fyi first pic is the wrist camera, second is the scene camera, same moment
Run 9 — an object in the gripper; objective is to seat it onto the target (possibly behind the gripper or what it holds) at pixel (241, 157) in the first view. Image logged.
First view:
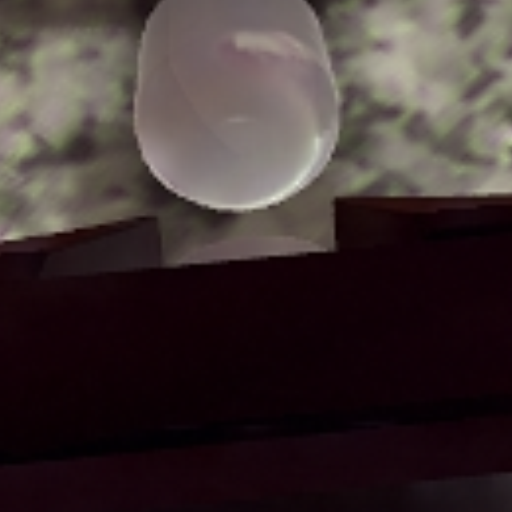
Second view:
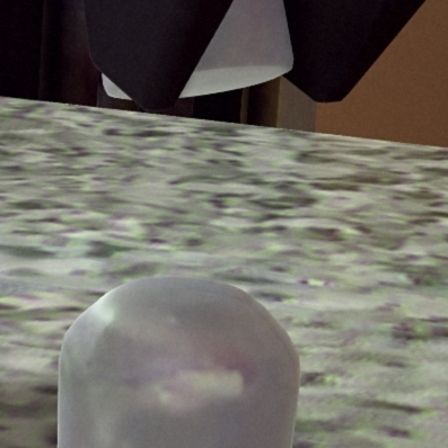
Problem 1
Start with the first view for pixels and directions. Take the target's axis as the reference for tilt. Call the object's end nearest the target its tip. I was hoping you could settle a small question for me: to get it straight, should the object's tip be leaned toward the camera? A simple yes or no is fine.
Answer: No
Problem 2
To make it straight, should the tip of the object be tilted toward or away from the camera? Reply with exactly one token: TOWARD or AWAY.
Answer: AWAY
